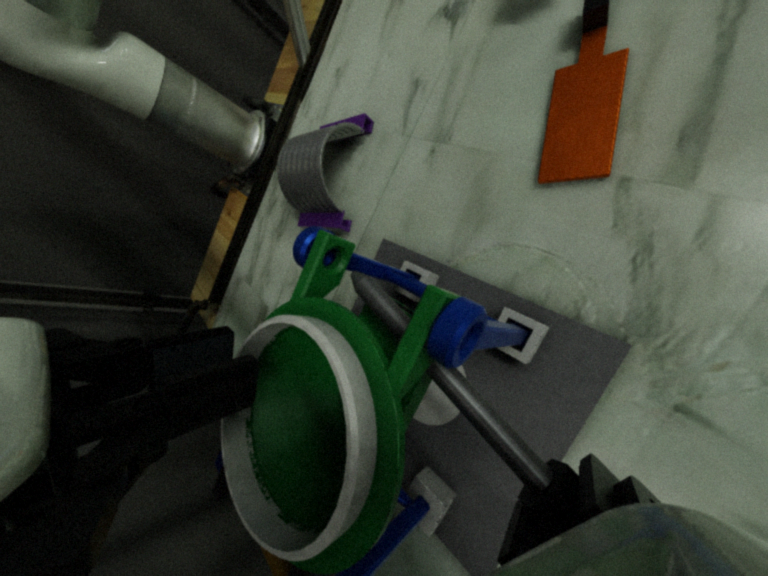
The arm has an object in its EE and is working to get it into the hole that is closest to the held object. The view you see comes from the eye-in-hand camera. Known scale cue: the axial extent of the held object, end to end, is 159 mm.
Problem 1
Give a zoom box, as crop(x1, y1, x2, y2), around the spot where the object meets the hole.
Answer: crop(300, 220, 400, 320)
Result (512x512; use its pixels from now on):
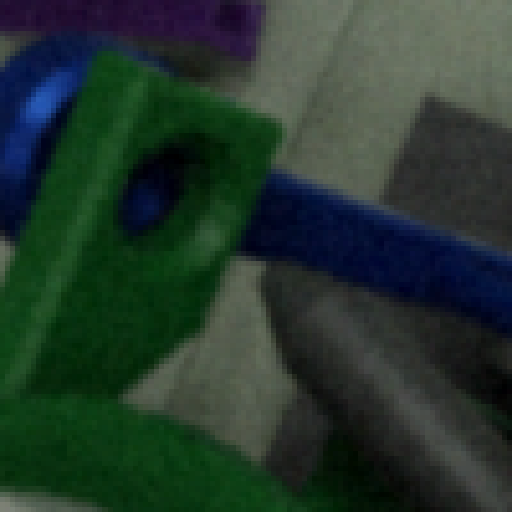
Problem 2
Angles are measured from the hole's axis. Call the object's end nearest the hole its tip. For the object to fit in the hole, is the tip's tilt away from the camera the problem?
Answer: No
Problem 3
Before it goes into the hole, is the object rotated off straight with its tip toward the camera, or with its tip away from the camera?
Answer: It's rotated with its tip toward the camera.
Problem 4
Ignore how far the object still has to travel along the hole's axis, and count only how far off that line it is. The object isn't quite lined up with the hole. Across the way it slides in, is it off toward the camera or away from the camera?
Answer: away
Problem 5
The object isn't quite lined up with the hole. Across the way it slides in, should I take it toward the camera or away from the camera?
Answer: toward
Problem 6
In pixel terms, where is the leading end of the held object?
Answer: (272, 271)
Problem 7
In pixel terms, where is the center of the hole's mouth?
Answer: (179, 207)
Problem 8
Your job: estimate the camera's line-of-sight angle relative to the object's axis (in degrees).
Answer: 61 deg
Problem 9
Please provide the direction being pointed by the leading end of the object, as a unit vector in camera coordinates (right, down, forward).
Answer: [-0.64, -0.68, 0.37]
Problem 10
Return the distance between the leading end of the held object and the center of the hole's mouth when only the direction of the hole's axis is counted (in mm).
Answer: 12.1 mm
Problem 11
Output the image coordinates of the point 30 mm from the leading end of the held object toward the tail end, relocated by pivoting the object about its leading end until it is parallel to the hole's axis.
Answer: (466, 387)
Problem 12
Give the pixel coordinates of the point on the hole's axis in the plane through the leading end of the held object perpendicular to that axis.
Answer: (246, 246)
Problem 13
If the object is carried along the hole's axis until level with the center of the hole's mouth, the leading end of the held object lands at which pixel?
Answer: (206, 232)
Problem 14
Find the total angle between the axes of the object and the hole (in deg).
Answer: 20 deg
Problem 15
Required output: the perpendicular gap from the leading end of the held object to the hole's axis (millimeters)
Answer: 5.6 mm
